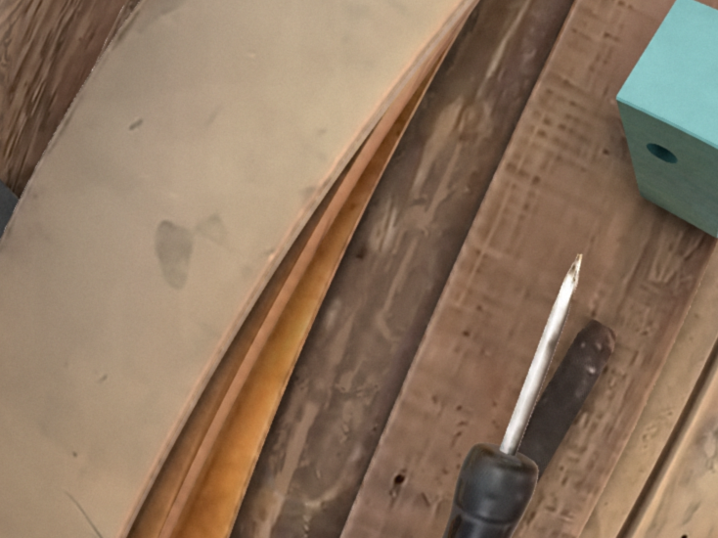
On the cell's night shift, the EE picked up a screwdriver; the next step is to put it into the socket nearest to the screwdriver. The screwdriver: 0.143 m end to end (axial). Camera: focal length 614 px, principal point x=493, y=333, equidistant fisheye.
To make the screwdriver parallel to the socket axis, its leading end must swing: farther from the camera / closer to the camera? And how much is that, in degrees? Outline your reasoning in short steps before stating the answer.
If it were straight, the screwdriver would be seen about 84° from end-on
It's seen about 81° from end-on
Its tail end leans 84 - 81 = 3° closer to the camera, so its leading end points farther from the camera
Answer: closer, 3 degrees
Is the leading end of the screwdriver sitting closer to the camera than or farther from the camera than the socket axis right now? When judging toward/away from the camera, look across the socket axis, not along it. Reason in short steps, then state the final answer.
Leading end at x=580, y=254, socket at x=661, y=153
Gap along the axis ≈ 34.0 mm
Pushed straight in, it lands at x=647, y=141
Its miss has a component of 2.5 px closer to the camera
Scale that way ≈ 1.22 px/mm
Offset = 2.5 / 1.22 = 2.0 mm
Answer: closer
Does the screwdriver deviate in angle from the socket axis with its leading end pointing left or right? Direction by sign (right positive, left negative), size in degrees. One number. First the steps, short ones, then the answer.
Leading end at x=580, y=254
50 mm back along its center line: x=509, y=443
If it were straight, that would be at x=475, y=424
The difference has a component of 38.7 px right
At about 4.01 px/mm, that's 38.7 / 4.01 = 9.7 mm
Its tail end leans asin(9.7 / 50) = 11° that way, so its leading end points left
Answer: -11
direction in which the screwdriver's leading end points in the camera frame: [0.35, -0.94, -0.01]
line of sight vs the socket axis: 72 degrees
